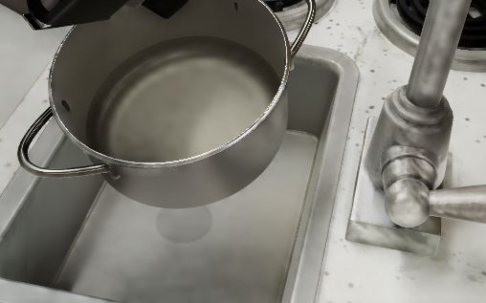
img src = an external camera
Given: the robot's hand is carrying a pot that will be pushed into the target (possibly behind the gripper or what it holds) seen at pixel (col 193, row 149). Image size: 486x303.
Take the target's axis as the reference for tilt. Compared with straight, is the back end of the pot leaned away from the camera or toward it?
Toward the camera
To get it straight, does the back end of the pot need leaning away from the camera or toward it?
Away from the camera
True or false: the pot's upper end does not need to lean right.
false
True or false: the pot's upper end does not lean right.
true
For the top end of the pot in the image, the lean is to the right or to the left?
left
